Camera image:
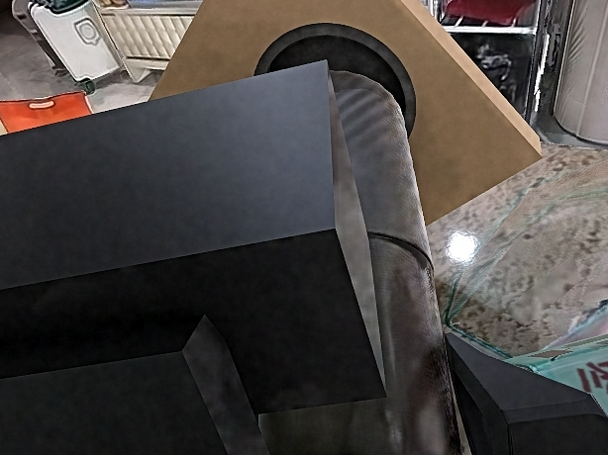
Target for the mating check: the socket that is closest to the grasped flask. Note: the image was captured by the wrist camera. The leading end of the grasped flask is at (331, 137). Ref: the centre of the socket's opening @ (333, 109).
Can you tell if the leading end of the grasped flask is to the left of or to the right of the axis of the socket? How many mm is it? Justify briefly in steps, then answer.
Leading end at (331, 137), socket at (333, 109)
Gap along the axis ≈ 27.8 mm
Pushed straight in, it lands at (338, 108)
Its miss has a component of 5.1 px to the right
Scale that way ≈ 1.74 px/mm
Offset = 5.1 / 1.74 = 2.9 mm
=> right, 2.9 mm

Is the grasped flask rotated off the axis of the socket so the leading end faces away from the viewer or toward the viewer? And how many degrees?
toward, 1°

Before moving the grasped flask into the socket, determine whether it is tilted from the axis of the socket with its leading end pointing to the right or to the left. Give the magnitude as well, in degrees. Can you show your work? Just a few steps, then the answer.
Leading end at (331, 137)
50 mm back along its center line: (337, 208)
If it were straight, that would be at (314, 202)
The difference has a component of 24.0 px to the right
At about 2.11 px/mm, that's 24.0 / 2.11 = 11.4 mm
Its back end leans asin(11.4 / 50) = 13° that way, so its leading end points to the left
=> left, 13°

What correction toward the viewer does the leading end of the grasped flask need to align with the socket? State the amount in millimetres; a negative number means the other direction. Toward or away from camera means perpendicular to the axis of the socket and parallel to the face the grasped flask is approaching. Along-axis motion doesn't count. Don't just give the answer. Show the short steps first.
Leading end at (331, 137), socket at (333, 109)
Gap along the axis ≈ 27.8 mm
Pushed straight in, it lands at (338, 108)
Its miss has a component of 3.1 px toward the viewer
Scale that way ≈ 1.53 px/mm
Offset = 3.1 / 1.53 = 2.0 mm
=> -2.0
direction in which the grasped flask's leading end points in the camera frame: [-0.07, -0.85, 0.53]
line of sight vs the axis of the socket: 34°
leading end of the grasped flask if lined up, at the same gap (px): (325, 139)
